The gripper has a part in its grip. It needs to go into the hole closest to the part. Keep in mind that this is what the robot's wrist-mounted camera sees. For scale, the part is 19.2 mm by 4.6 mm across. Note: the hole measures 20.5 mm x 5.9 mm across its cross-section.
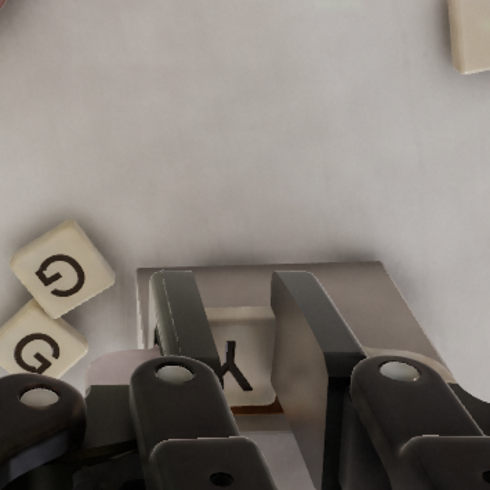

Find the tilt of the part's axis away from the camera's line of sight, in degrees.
53°

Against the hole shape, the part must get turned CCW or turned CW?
CW

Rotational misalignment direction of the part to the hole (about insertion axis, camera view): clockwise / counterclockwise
counterclockwise

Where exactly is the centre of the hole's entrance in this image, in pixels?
(244, 404)

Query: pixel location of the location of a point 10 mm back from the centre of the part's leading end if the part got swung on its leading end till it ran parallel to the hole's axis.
(222, 355)

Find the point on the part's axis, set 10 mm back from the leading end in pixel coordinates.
(225, 356)

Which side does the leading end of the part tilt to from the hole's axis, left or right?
left

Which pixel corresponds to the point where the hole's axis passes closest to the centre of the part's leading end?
(244, 397)

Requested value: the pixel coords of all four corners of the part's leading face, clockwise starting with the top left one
(169, 395), (269, 391), (276, 407), (173, 411)

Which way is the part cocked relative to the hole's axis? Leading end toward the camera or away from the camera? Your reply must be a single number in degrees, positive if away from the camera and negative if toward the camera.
2

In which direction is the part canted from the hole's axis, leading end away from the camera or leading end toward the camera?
away

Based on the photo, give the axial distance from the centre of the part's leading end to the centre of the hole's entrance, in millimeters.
2 mm

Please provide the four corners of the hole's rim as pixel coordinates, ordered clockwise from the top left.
(187, 396), (295, 393), (302, 412), (190, 415)

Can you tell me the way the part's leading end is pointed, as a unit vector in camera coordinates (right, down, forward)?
[0.01, 0.92, 0.39]

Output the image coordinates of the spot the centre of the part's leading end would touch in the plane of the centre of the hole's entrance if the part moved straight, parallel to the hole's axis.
(222, 408)

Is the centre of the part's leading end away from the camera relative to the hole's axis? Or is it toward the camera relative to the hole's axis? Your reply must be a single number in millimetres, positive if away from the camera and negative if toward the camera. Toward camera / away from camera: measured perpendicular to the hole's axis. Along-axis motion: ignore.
-2

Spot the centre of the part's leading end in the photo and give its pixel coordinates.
(222, 401)
